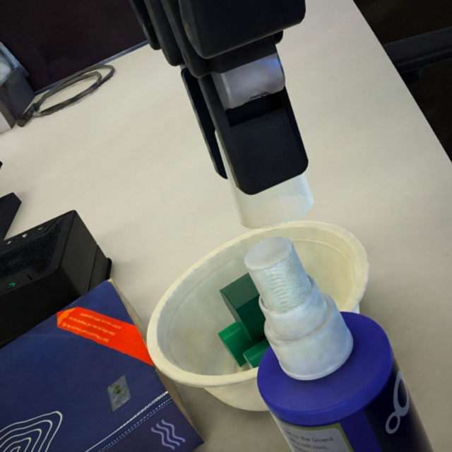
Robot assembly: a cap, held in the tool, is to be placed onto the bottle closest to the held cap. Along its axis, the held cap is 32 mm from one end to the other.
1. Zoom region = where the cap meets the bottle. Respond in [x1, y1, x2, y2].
[190, 160, 350, 320]
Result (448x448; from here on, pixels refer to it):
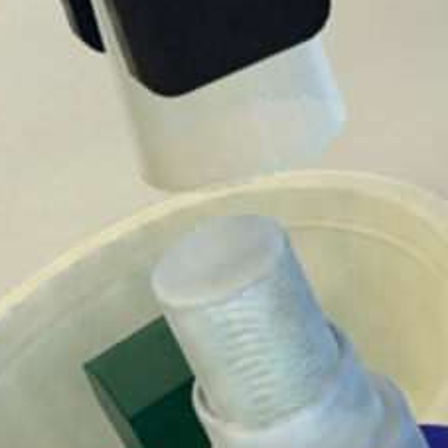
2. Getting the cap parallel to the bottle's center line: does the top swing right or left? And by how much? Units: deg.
Left, 7.4°
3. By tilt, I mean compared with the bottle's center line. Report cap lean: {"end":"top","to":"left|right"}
{"end":"top","to":"right"}
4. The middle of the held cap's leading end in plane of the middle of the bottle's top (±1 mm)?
No
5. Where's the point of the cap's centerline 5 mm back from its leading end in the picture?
(230,104)
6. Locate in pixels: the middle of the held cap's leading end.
(242,143)
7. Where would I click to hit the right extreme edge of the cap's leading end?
(343,108)
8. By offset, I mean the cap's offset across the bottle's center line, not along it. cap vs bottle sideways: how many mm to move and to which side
8.5 mm, left
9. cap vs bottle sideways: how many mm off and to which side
8.5 mm, right
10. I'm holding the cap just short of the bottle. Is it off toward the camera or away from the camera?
It's off away from the camera.
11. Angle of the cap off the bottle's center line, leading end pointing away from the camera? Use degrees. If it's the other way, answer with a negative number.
-7.2
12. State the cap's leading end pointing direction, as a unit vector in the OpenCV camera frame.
[0.31, 0.88, 0.35]
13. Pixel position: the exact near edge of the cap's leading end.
(263,178)
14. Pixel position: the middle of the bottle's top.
(216,256)
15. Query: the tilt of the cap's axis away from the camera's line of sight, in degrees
69.1°
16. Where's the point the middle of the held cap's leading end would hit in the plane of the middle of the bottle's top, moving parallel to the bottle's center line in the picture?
(279,222)
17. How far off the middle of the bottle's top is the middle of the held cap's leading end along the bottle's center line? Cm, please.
1.16 cm
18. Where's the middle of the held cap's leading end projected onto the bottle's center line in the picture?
(177,178)
